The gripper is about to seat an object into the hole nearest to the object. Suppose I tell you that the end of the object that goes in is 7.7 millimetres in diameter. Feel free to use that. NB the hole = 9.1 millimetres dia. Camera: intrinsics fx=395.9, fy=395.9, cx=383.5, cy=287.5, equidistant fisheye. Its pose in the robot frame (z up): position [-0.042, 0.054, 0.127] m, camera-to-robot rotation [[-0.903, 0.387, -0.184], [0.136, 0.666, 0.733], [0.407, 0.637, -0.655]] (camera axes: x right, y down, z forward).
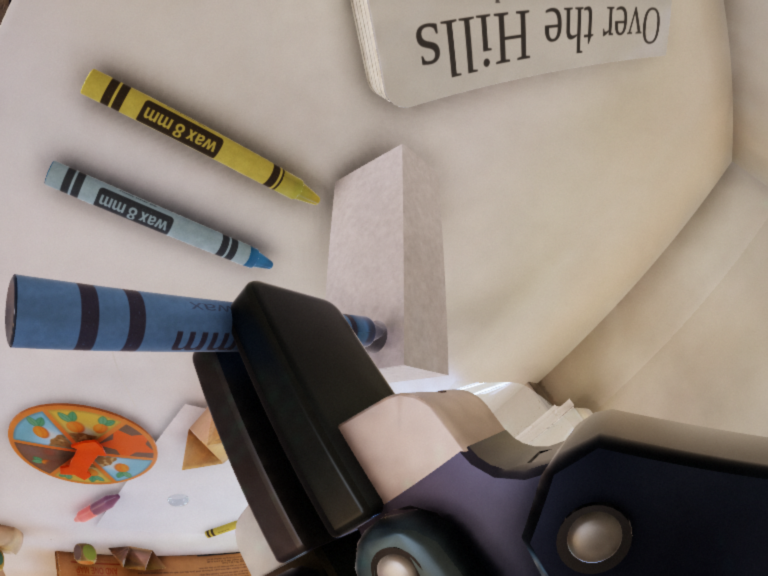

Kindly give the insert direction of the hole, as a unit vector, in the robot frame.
[-0.61, 0.79, 0.00]
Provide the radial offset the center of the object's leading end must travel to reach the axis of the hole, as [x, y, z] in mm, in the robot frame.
[1.8, 1.4, -0.4]
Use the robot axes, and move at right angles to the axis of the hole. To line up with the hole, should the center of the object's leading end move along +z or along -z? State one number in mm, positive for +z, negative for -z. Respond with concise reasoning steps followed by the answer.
Move toward the bottom of the picture ≈ 1.7 mm, along [0.66, 0.51, 0.56]
Move to the far side ≈ 1.6 mm, along [0.44, 0.34, -0.83]
z: 1.7 × 0.56 + 1.6 × -0.83 = -0.4 mm
Answer: -0.4
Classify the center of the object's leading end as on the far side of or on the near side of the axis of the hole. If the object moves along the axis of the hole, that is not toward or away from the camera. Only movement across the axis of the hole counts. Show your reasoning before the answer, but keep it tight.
Leading end at (380, 331), hole at (374, 336)
Gap along the axis ≈ 0.2 mm
Pushed straight in, it lands at (380, 332)
Its miss has a component of 4.3 px to the near side
Scale that way ≈ 2.65 px/mm
Offset = 4.3 / 2.65 = 1.6 mm
Answer: near side
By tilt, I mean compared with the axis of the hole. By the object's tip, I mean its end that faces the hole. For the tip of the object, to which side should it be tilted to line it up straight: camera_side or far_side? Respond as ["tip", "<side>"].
["tip", "camera_side"]
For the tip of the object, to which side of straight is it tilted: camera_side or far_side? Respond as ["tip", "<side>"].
["tip", "far_side"]
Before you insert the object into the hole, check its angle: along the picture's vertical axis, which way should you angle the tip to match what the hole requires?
Down
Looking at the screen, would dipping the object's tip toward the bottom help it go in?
Yes
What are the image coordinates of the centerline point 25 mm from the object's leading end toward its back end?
(325, 330)
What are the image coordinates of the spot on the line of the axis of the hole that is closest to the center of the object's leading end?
(374, 336)
